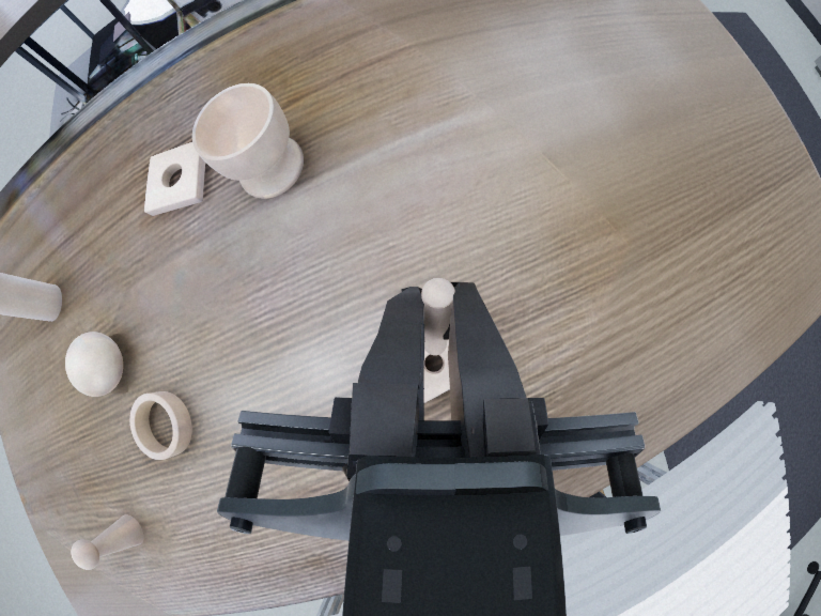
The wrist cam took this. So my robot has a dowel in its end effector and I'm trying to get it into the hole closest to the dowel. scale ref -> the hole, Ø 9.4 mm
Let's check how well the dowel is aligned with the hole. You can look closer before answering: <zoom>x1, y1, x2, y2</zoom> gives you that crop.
<zoom>400, 290, 510, 400</zoom>
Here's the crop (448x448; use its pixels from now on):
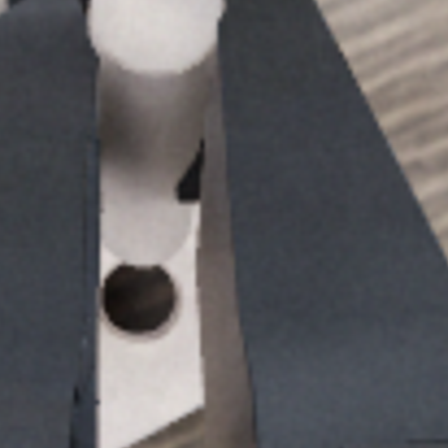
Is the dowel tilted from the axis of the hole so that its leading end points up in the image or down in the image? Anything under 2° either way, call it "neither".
down
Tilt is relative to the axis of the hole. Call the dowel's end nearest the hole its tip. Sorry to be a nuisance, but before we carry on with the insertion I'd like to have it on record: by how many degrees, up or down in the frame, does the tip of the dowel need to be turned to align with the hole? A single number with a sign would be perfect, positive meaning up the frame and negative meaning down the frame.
+16°
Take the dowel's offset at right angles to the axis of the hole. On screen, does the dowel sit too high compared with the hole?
Yes
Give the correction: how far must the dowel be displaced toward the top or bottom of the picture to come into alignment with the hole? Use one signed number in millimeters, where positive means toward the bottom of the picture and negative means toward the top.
+8.6 mm
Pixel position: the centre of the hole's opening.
(139, 300)
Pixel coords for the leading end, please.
(143, 221)
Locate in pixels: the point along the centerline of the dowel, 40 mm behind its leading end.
(149, 58)
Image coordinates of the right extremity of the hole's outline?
(182, 300)
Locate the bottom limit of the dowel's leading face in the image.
(143, 267)
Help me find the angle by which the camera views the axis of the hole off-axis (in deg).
2°
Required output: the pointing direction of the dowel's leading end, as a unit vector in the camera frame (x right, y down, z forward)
[0.05, 0.37, 0.93]
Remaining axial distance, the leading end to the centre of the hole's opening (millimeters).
Can't tell exactly from nearly end-on: roughly 31 to 50 mm. A side view would help.
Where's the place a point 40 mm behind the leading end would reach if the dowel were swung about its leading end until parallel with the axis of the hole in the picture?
(149, 212)
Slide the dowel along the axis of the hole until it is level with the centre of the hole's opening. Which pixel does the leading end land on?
(140, 226)
